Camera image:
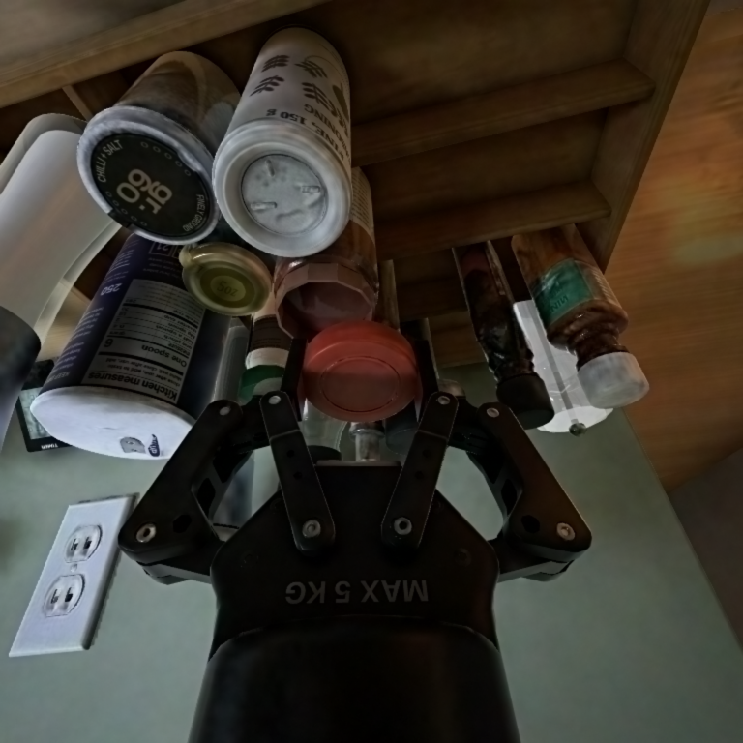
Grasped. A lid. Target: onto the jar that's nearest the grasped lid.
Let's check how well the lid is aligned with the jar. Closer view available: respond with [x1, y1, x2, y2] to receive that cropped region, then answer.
[170, 220, 480, 530]
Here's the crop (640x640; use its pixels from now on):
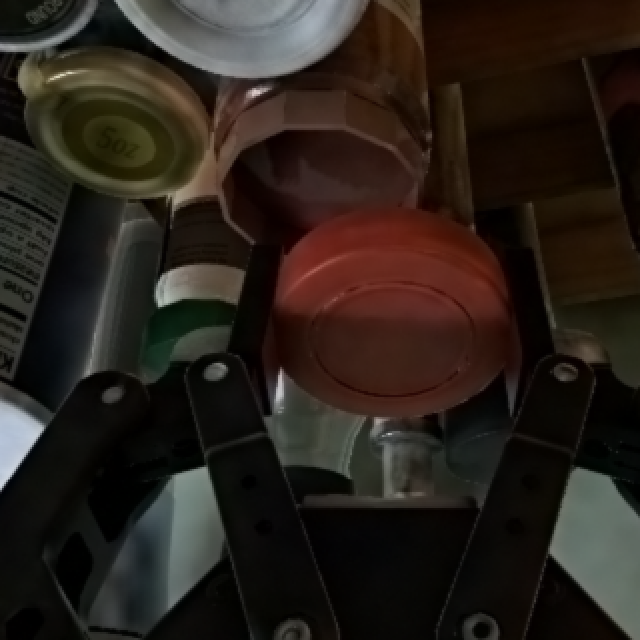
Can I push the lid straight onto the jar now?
Not yet. Tilt the lid's rear end 12 deg to the far side, pivoting on its leading end. Shift the lid 0.0169 m left and 0.0148 m to the near side. Then guide it straight on.
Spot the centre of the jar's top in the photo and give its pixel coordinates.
(321, 202)
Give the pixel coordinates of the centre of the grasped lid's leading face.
(391, 300)
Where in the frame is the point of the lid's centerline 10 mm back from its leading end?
(392, 329)
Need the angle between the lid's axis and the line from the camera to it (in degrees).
42
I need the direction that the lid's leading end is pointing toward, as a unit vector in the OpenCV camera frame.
[-0.03, -0.69, 0.73]
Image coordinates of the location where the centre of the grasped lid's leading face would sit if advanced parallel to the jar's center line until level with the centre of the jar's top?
(390, 244)
